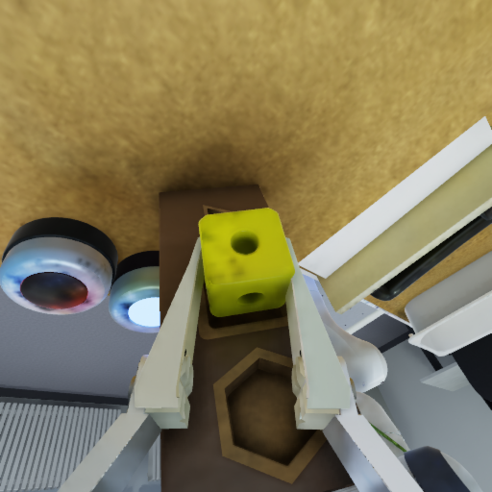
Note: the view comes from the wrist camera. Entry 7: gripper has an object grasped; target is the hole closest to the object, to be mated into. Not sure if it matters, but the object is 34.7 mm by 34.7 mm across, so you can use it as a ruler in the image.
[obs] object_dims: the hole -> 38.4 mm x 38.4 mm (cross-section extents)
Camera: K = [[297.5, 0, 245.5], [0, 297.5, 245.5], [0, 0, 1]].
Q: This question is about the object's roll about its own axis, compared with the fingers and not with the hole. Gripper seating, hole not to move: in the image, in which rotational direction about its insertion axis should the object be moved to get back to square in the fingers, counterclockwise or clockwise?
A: Clockwise
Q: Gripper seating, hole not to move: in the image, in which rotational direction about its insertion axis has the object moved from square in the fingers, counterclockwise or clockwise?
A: Counterclockwise
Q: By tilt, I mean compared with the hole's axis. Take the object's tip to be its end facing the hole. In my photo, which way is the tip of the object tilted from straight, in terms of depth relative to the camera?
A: Away from the camera
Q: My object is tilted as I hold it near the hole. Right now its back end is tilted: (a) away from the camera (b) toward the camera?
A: b
